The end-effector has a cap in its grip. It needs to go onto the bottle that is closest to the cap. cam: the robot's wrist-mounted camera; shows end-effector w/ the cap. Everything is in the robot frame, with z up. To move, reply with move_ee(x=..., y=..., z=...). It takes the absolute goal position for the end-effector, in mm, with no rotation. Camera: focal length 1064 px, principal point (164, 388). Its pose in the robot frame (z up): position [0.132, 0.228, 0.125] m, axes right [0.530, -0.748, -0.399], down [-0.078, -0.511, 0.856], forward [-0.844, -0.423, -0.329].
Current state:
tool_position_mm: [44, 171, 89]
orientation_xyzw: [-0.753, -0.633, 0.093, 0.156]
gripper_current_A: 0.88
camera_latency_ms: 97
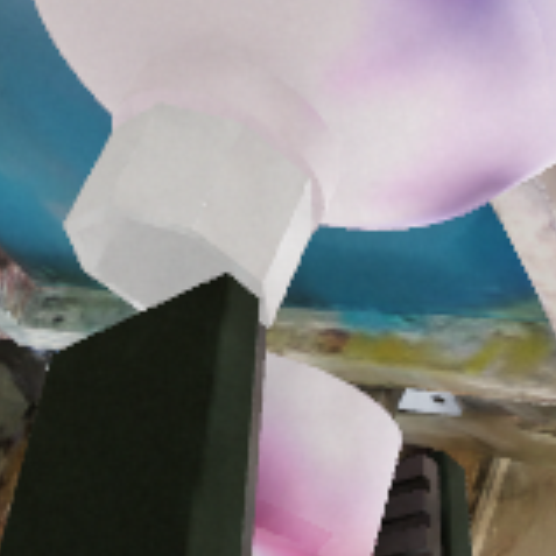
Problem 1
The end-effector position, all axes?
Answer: [44, 171, 89]
